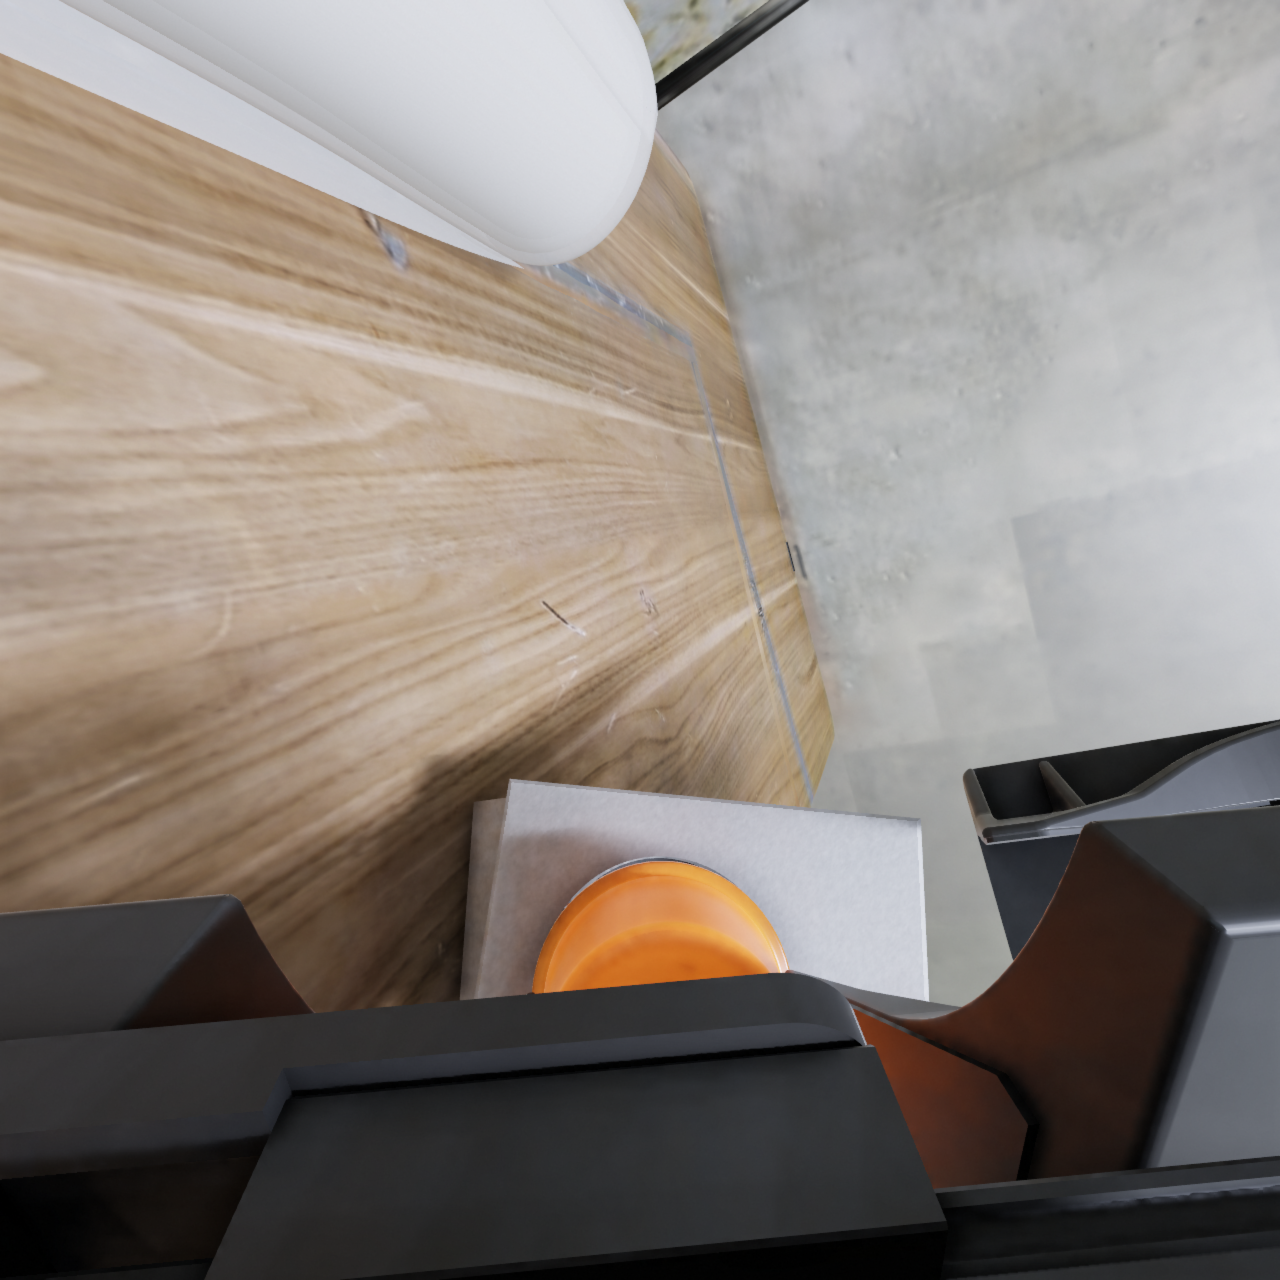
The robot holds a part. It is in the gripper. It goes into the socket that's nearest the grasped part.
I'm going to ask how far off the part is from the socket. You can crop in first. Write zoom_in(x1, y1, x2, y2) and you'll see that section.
zoom_in(390, 640, 960, 1210)
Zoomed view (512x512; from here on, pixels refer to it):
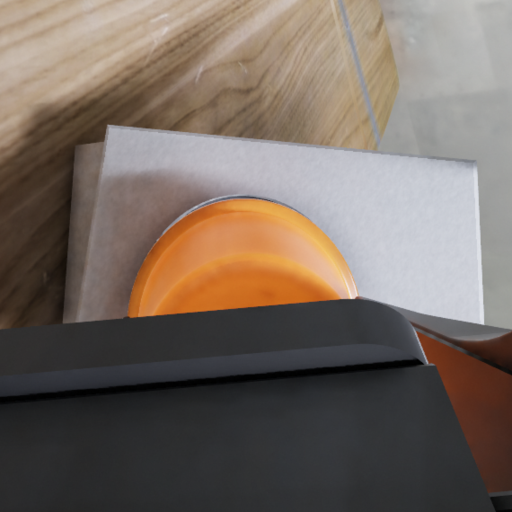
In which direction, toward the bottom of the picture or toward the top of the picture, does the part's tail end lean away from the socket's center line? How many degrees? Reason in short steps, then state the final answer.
Leading end at [244, 320]
10 mm back along its center line: [246, 333]
If it were straight, that would be at [245, 327]
The difference has a component of 6.2 px toward the bottom of the picture
At about 4.51 px/mm, that's 6.2 / 4.51 = 1.4 mm
Its tail end leans asin(1.4 / 10) = 8° that way, so its leading end points toward the top of the picture
=> 8 deg down
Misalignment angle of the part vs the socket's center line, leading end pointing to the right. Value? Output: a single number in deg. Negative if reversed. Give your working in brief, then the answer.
Leading end at [244, 320]
10 mm back along its center line: [246, 333]
If it were straight, that would be at [245, 327]
The difference has a component of 0.9 px to the right
At about 3.99 px/mm, that's 0.9 / 3.99 = 0.2 mm
Its tail end leans asin(0.2 / 10) = 1° that way, so its leading end points to the left
=> -1
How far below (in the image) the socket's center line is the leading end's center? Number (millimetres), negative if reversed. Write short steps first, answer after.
Leading end at [244, 320], socket at [243, 311]
Gap along the axis ≈ 16.4 mm
Pushed straight in, it lands at [243, 310]
Its miss has a component of 1.2 px toward the top of the picture
Scale that way ≈ 3.82 px/mm
Offset = 1.2 / 3.82 = 0.3 mm
=> -0.3
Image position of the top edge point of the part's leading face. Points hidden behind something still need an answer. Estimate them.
[244, 198]
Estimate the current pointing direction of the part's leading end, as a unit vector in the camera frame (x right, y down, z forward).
[-0.01, 0.20, 0.98]
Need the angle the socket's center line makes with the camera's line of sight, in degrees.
8
